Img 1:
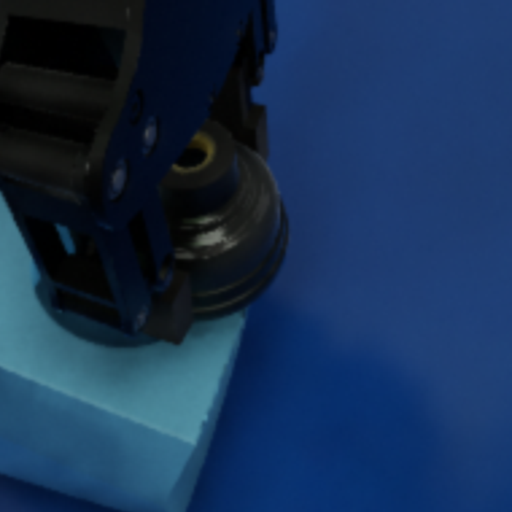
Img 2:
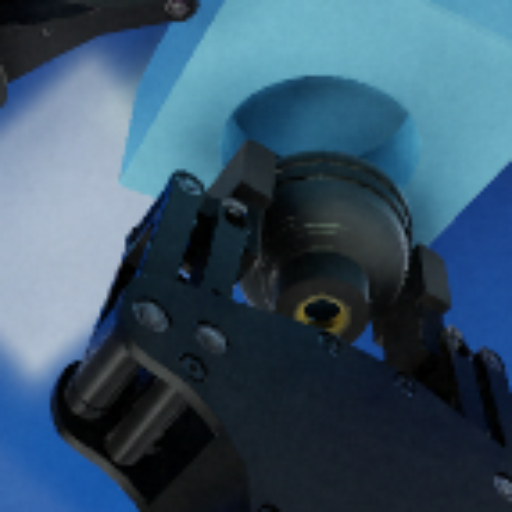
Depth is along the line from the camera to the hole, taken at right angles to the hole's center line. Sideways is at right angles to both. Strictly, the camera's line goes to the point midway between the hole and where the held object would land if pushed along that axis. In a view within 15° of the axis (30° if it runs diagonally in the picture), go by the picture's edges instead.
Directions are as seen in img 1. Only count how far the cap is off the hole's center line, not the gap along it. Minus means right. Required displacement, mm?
17.4 mm
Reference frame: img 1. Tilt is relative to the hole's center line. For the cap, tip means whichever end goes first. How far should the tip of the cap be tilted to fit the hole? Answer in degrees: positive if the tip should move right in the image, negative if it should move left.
-14°
